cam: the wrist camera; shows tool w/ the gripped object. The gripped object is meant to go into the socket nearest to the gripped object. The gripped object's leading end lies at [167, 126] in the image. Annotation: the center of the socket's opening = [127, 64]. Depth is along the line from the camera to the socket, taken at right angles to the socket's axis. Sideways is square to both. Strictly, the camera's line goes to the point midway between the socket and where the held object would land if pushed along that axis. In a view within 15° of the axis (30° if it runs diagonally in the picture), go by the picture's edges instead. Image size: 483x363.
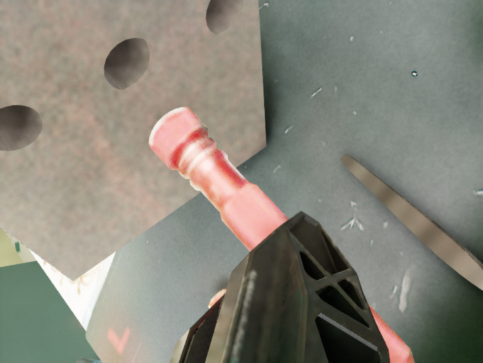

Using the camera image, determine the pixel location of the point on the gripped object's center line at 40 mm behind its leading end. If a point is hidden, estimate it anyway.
[264, 232]
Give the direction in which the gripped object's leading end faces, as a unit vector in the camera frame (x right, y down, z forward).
[-0.66, -0.70, 0.27]
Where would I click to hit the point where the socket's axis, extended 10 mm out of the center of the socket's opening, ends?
[145, 82]
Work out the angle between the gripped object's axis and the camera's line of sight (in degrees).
61.8°
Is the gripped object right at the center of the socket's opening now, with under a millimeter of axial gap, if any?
no
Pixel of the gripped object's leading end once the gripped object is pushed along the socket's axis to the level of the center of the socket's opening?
[126, 80]
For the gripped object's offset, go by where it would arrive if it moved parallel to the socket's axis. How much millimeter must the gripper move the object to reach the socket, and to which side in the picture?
3.7 mm to the right
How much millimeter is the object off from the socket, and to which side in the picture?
3.7 mm to the left
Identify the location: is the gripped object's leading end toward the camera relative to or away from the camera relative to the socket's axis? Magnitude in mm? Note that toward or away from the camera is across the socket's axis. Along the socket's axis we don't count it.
away, 4.2 mm
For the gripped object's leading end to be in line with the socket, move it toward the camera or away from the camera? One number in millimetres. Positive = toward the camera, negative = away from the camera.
4.2
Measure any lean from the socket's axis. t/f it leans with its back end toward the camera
false
